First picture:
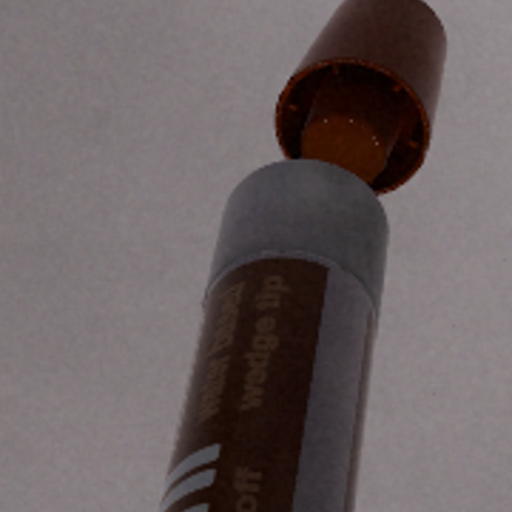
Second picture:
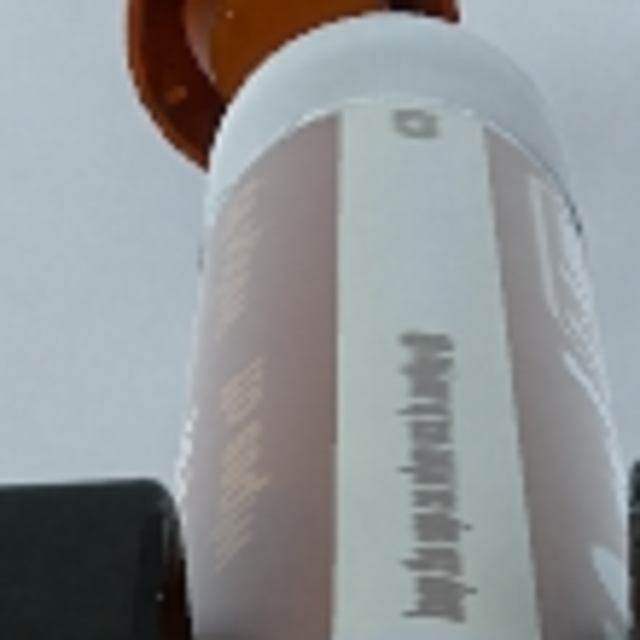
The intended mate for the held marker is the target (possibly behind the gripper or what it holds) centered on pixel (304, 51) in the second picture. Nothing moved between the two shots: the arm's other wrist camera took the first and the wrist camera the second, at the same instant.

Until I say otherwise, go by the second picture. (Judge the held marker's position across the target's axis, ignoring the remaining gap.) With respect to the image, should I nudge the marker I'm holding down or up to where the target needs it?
up

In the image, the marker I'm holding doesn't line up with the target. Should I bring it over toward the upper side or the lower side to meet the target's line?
upper

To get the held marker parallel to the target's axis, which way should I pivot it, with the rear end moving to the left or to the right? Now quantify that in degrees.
7° right

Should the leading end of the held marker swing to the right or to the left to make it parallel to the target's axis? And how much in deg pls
7° left

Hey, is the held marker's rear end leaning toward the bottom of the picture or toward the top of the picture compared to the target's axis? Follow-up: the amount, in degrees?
2° down

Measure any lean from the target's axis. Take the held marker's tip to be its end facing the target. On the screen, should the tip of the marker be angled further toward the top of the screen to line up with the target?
No
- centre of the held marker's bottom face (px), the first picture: (305, 227)
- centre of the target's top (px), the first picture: (342, 151)
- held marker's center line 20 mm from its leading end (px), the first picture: (285, 344)
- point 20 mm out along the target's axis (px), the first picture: (305, 242)
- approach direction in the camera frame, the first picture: [0.26, -0.54, 0.80]
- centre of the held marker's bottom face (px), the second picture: (390, 187)
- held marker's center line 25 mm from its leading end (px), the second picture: (394, 342)
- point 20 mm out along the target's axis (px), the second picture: (350, 136)
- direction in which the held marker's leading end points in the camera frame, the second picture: [0.01, -0.34, 0.94]
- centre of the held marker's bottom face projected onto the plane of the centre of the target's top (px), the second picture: (336, 92)
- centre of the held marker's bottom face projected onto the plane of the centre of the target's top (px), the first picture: (345, 130)

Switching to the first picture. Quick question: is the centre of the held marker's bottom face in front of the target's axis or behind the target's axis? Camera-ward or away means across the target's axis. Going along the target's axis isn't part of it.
in front

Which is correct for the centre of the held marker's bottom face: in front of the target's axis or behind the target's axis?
in front
